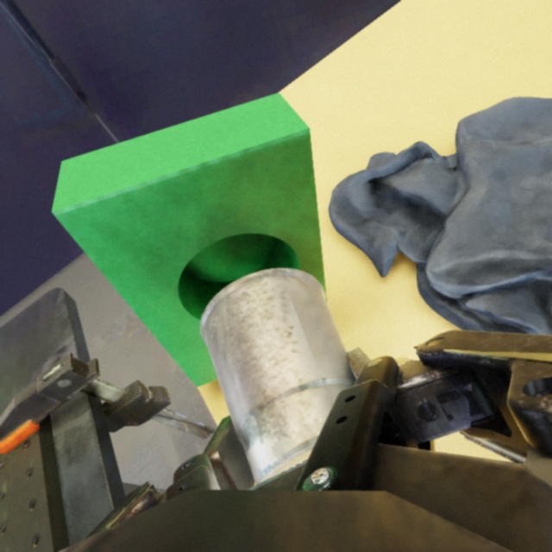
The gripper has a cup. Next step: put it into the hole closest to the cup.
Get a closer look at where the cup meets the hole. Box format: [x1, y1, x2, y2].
[110, 130, 440, 460]
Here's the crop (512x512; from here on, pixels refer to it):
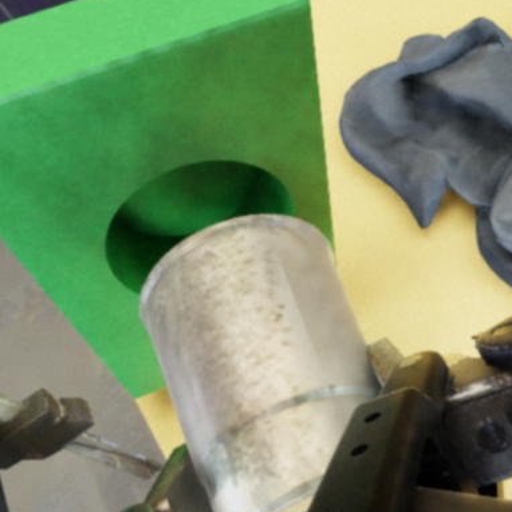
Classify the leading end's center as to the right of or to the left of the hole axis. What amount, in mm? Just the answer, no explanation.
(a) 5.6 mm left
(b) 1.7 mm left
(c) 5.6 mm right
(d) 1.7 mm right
c
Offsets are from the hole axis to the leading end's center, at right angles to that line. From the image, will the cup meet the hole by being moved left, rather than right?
Yes
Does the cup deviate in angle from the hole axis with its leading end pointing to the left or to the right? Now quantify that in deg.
Left, 0.6°
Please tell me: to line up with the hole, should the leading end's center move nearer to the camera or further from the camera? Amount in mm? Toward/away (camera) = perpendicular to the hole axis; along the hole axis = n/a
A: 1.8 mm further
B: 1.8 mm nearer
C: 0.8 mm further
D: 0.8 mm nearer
B
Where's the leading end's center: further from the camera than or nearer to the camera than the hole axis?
Further
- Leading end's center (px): (240, 289)
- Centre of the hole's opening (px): (204, 239)
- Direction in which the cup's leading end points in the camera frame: [-0.31, -0.68, 0.66]
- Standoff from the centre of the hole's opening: 23.8 mm
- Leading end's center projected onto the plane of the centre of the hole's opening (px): (221, 237)
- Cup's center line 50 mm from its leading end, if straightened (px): (293, 435)
